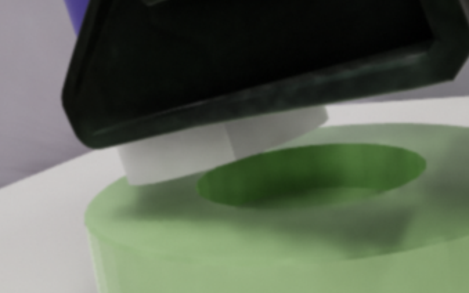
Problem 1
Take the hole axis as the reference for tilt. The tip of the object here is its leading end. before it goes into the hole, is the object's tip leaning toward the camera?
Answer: yes

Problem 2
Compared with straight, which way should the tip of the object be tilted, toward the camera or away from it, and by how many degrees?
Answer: Away from the camera, 5.0°

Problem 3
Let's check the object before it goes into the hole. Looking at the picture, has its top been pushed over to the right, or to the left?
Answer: Left

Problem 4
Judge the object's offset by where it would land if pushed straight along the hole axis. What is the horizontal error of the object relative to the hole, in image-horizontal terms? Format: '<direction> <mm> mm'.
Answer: left 18.2 mm

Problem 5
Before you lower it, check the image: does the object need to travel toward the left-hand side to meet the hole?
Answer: No

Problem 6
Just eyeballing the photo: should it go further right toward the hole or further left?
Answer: It should go further right.
